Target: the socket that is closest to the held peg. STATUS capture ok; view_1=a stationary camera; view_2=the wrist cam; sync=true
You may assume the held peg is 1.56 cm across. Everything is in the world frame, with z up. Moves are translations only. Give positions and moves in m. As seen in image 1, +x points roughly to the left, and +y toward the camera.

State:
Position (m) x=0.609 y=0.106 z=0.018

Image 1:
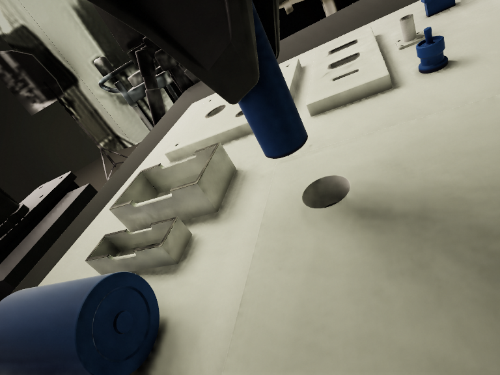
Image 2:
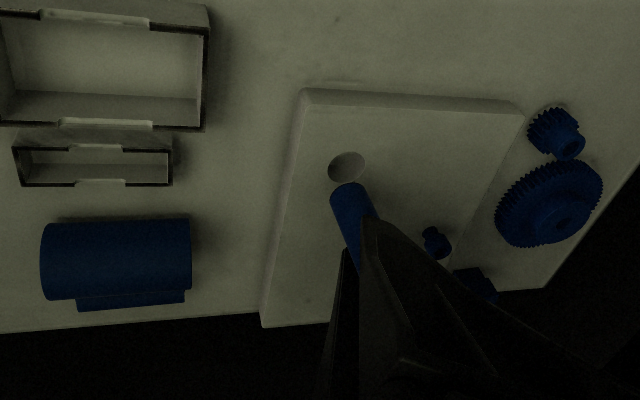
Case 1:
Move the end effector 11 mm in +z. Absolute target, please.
x=0.609 y=0.106 z=0.029
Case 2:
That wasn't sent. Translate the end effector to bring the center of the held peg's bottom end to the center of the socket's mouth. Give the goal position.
x=0.603 y=0.110 z=-0.003
